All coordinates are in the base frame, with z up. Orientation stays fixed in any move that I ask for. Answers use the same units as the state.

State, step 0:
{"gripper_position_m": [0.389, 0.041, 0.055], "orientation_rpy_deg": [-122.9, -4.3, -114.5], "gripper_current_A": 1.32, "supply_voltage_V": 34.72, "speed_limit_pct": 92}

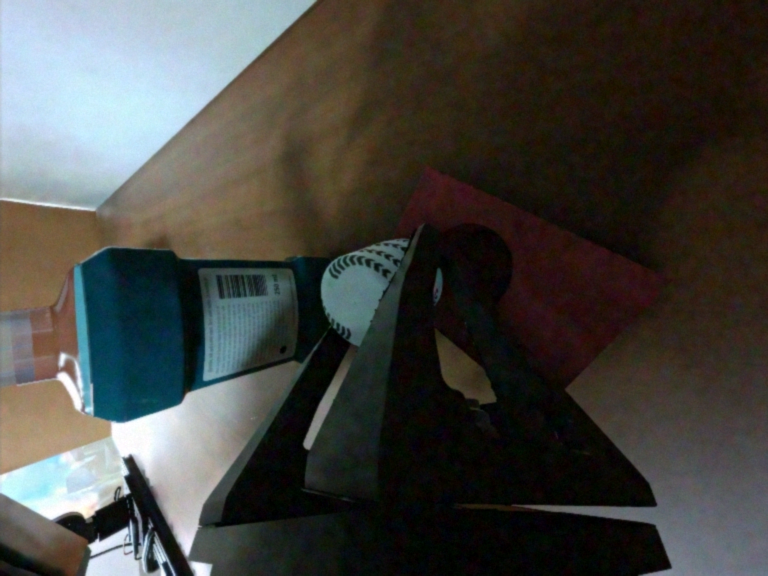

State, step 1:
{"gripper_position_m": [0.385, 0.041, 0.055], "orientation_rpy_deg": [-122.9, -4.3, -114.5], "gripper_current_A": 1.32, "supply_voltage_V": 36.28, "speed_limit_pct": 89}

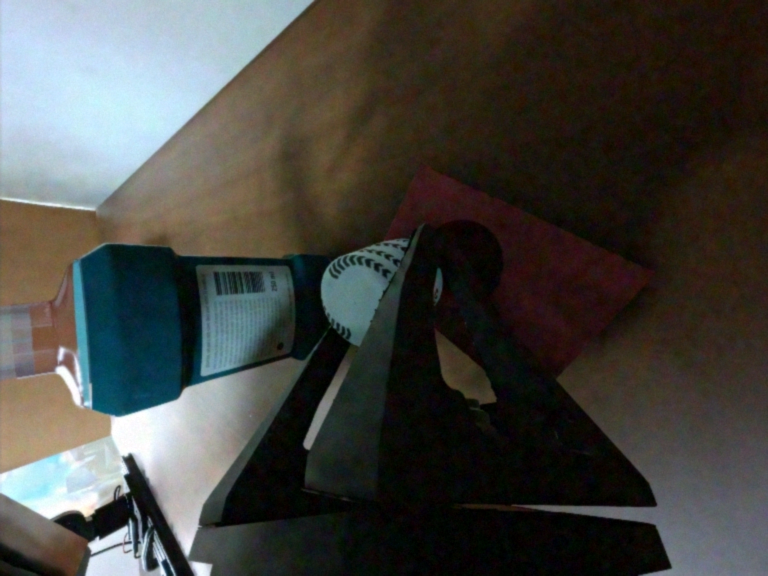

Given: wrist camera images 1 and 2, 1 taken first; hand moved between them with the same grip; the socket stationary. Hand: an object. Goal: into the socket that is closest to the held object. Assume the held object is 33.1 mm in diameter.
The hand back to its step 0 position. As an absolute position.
[0.389, 0.041, 0.055]

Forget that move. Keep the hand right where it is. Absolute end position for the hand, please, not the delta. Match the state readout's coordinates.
[0.385, 0.041, 0.055]
